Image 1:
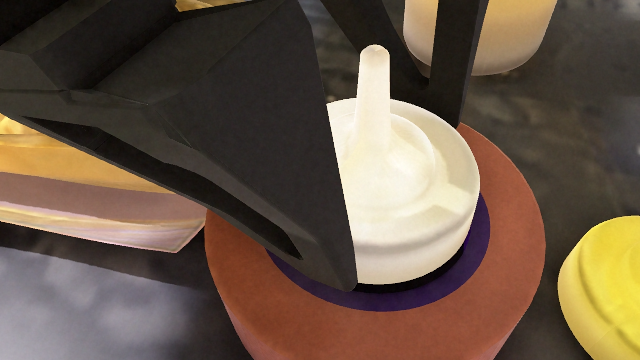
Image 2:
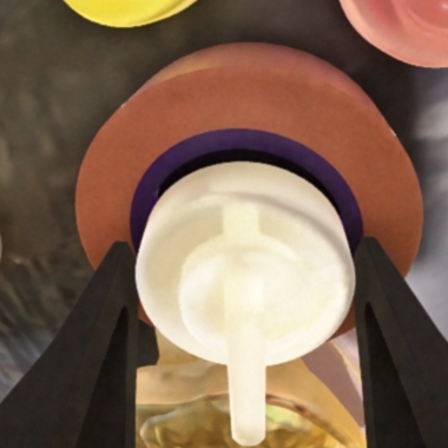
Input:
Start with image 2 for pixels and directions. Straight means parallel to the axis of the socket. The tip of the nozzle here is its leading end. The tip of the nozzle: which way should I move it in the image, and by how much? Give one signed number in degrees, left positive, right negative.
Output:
-4°
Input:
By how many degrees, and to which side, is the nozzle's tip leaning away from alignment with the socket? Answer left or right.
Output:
4 degrees, left
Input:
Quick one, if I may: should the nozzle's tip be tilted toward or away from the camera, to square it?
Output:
Toward
